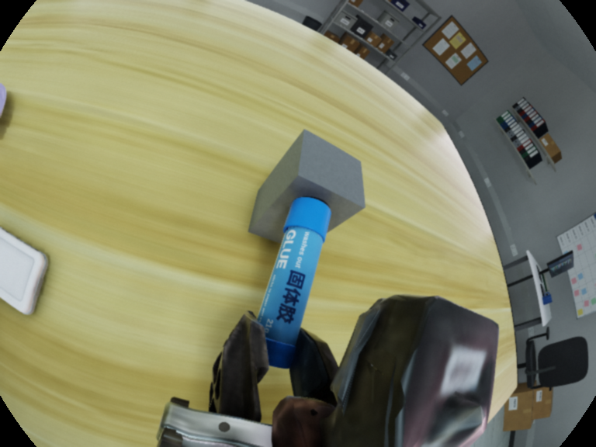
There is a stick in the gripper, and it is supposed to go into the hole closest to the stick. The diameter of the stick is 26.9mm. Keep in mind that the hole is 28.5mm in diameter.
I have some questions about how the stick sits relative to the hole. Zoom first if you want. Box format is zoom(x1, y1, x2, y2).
zoom(200, 110, 470, 380)
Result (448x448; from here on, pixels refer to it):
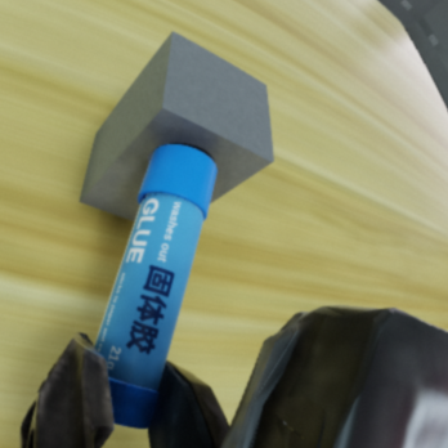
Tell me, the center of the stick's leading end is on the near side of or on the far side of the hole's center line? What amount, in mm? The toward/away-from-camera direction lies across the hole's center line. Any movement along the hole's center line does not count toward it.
near side, 8 mm
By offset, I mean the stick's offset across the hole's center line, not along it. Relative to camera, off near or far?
Near
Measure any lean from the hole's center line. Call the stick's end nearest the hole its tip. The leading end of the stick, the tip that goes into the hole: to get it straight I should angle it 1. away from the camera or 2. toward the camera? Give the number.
1
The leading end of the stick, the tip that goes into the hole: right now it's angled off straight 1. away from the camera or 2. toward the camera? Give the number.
2
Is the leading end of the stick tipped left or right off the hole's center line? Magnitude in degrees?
right, 10°
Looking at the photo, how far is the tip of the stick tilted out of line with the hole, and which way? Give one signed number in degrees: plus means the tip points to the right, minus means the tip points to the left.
10°
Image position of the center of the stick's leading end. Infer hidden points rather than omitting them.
[184, 163]
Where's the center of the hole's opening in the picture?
[181, 164]
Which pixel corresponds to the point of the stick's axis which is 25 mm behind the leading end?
[168, 219]
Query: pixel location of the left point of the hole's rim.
[147, 161]
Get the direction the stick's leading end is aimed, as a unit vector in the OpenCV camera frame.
[0.27, -0.85, 0.45]
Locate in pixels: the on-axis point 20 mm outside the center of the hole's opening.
[177, 205]
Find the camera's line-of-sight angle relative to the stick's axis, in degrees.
59°
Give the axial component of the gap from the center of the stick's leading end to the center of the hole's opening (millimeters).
6 mm
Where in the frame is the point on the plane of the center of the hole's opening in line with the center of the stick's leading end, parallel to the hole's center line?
[185, 152]
